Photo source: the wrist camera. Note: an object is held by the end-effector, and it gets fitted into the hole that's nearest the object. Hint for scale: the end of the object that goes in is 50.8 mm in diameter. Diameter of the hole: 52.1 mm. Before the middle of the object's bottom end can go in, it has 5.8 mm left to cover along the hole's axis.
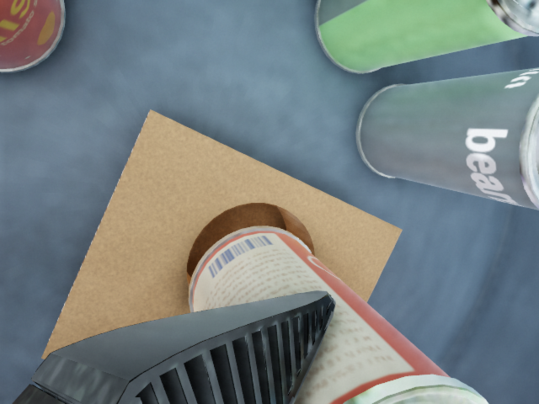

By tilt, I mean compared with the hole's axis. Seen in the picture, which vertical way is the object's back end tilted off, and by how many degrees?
Down, 3°

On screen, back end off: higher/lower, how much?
Lower, 3°

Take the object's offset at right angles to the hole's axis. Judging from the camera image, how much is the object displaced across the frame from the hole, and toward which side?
1.0 mm toward the left

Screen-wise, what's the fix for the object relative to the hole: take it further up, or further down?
Take it further up on the screen.

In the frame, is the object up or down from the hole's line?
It's down from the line in the frame.

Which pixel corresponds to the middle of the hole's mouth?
(253, 267)

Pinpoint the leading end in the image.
(255, 288)

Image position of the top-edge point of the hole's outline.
(253, 202)

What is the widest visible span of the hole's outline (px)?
133 px

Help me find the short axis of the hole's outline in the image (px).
119 px

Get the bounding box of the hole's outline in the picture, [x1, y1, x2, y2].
[186, 202, 314, 328]

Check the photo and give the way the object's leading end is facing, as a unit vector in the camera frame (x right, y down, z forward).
[-0.32, -0.25, 0.92]

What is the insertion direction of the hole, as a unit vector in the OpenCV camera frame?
[-0.30, -0.20, 0.93]

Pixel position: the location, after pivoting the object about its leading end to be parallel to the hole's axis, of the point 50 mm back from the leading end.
(305, 365)

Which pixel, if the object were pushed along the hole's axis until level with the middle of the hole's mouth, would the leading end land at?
(251, 282)
